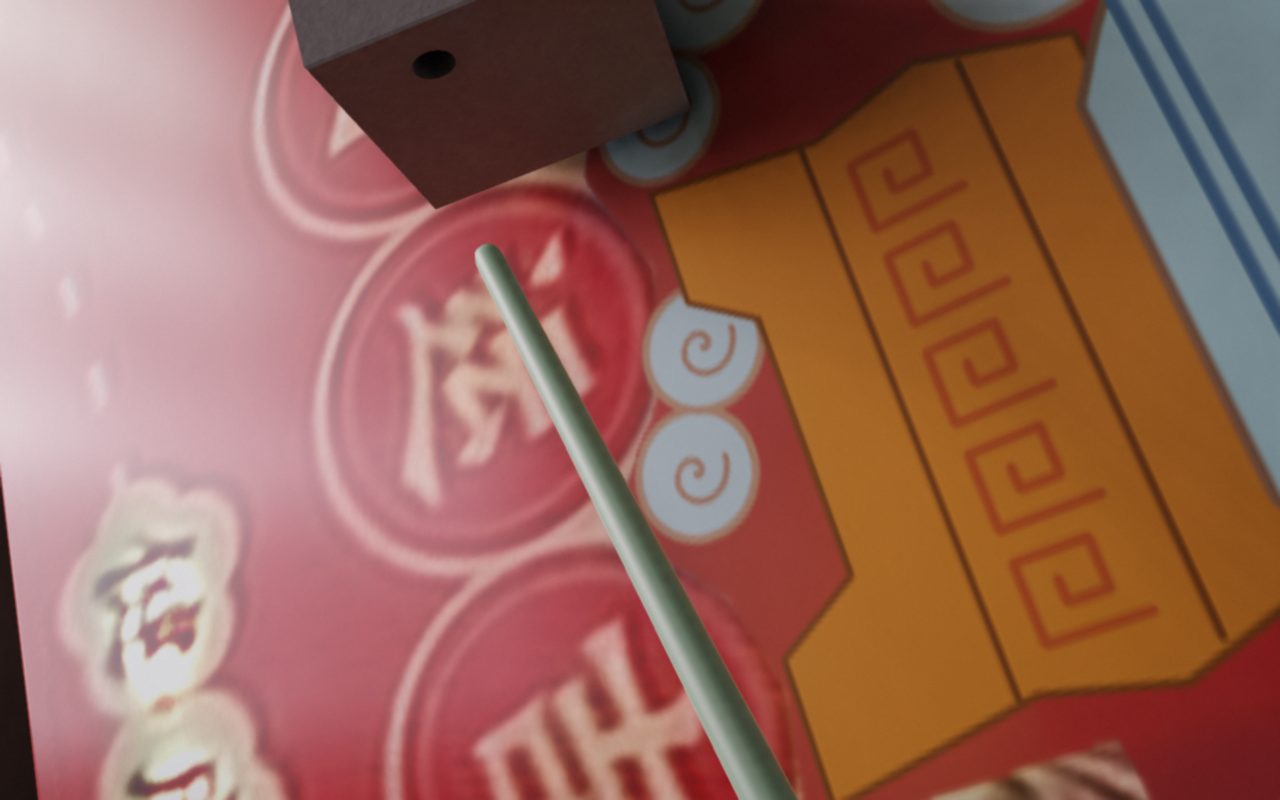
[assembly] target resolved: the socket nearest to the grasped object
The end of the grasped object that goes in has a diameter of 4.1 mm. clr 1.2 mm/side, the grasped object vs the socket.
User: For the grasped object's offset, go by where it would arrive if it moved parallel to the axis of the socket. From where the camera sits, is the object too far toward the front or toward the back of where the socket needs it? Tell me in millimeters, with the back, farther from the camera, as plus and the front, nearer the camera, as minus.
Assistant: -3.5 mm

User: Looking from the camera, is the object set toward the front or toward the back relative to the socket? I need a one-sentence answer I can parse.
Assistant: It is set toward the front.

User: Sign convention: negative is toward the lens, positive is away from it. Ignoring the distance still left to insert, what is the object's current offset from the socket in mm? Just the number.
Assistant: -3.5

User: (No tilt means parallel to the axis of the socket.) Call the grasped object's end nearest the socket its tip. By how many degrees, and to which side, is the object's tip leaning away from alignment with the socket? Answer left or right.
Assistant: 9 degrees, left

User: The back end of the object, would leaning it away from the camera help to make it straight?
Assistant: Yes
